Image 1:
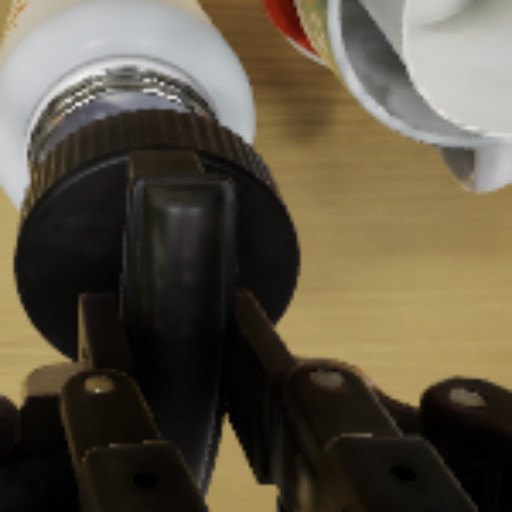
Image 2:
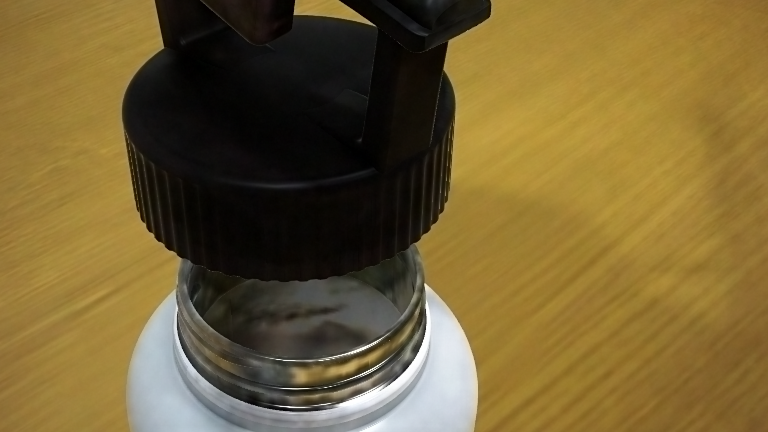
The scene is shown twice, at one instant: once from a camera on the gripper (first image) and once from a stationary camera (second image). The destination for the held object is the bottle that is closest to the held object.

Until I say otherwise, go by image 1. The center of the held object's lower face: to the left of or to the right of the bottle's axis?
Right
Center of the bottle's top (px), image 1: (128, 180)
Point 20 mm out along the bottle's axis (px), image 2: (303, 204)
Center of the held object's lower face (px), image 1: (148, 225)
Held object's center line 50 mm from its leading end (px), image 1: (166, 352)
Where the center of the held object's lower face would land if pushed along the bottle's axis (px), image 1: (139, 179)
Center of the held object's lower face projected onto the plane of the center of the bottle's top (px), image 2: (293, 275)
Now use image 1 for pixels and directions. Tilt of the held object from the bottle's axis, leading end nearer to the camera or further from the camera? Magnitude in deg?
Nearer, 3.6°
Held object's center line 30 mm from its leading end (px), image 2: (288, 60)
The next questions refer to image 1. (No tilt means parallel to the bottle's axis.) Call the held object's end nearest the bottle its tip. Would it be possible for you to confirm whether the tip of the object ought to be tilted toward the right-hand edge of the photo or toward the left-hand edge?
It ought to be tilted toward the left-hand edge.
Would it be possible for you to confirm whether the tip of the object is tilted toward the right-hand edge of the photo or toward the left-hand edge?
It is tilted toward the right-hand edge.
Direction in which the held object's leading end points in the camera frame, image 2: [-0.01, 0.79, 0.61]
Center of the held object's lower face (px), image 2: (293, 181)
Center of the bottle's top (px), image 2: (302, 268)
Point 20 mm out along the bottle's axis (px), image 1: (134, 211)
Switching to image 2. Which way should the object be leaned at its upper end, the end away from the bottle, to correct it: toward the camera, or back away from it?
Toward the camera
